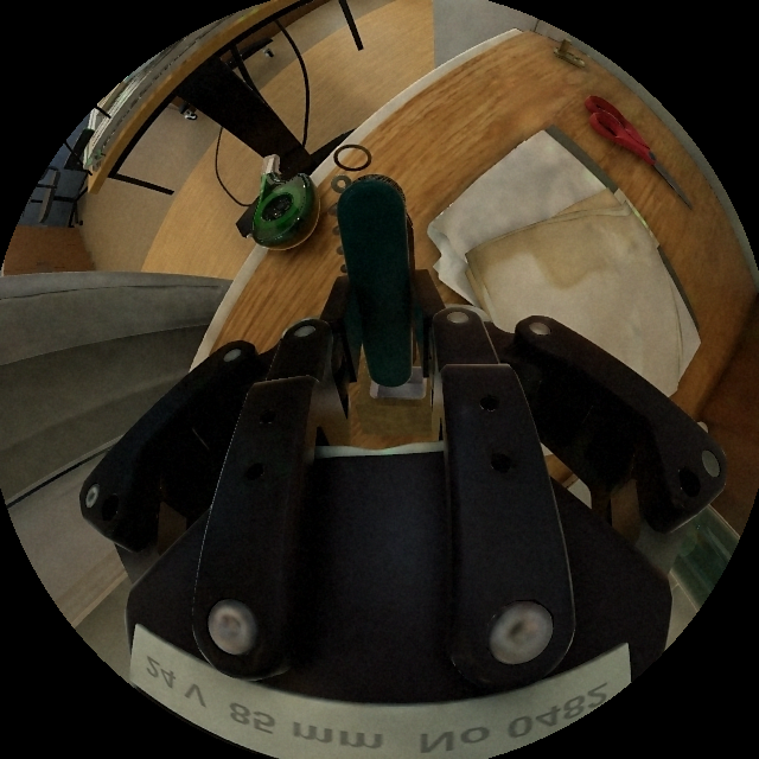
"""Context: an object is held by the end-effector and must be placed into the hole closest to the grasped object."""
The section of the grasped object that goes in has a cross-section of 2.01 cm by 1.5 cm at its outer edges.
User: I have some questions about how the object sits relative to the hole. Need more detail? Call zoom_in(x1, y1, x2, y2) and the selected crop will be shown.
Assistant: zoom_in(270, 200, 470, 400)
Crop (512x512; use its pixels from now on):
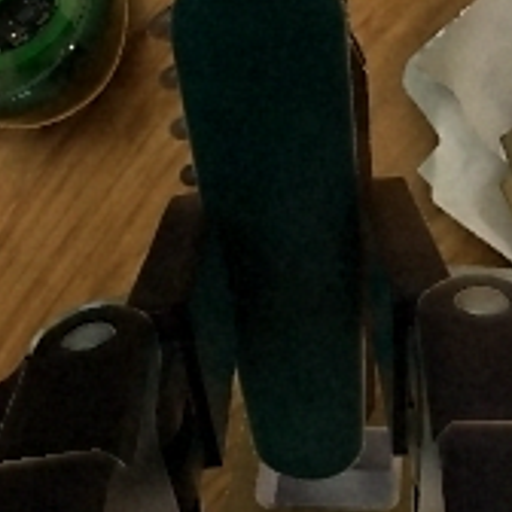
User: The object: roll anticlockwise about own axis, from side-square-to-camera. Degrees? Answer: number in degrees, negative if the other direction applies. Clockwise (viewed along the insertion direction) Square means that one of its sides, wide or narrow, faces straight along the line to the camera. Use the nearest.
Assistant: -8.9
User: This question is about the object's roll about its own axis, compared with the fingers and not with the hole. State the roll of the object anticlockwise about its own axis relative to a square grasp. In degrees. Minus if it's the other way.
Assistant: -5.6
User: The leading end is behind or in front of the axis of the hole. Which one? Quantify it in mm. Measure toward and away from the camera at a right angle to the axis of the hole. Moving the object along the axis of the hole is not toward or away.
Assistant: in front, 0.4 mm
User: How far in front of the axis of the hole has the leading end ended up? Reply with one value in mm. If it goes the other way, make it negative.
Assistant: 0.4
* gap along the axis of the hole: 4.1 mm
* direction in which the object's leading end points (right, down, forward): [0.11, 0.62, 0.77]
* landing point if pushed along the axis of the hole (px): [315, 469]
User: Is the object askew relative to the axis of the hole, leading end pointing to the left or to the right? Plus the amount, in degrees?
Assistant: right, 0.6°
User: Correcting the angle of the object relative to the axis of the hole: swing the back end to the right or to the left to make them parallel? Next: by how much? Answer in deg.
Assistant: right, 0.6°
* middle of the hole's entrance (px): [330, 466]
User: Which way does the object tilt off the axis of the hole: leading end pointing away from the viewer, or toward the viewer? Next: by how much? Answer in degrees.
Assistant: away, 4.3°
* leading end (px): [313, 454]
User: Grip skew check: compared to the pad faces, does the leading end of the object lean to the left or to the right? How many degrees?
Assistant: right, 0.1°
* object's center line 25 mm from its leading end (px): [301, 358]
